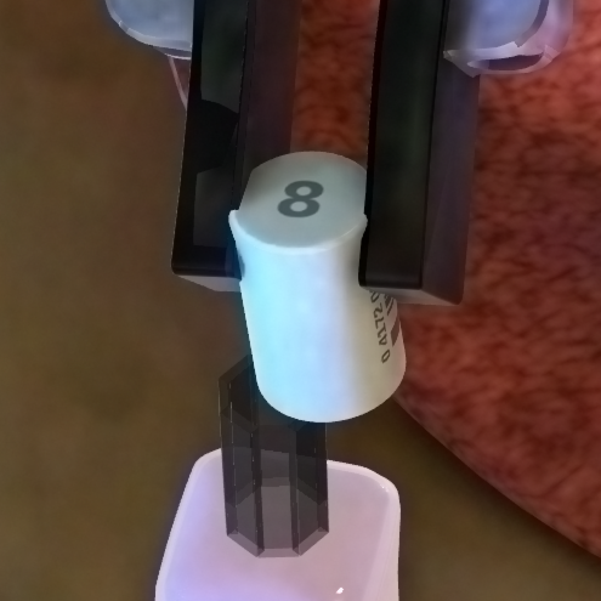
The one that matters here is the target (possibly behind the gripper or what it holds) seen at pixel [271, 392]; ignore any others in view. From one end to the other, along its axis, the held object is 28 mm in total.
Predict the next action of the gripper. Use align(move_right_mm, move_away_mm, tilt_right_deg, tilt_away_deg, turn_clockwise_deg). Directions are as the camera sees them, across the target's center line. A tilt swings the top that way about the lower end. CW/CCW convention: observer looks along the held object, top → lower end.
align(-7.1, 2.2, 6, -4, 0)
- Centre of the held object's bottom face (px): x=331, y=369
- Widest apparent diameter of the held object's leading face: 151 px
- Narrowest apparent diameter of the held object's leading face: 105 px
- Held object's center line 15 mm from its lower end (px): x=315, y=277
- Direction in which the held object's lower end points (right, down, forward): [0.15, 0.71, 0.69]
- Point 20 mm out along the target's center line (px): x=267, y=280
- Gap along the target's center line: 6.5 mm
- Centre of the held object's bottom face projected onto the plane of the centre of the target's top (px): x=332, y=405
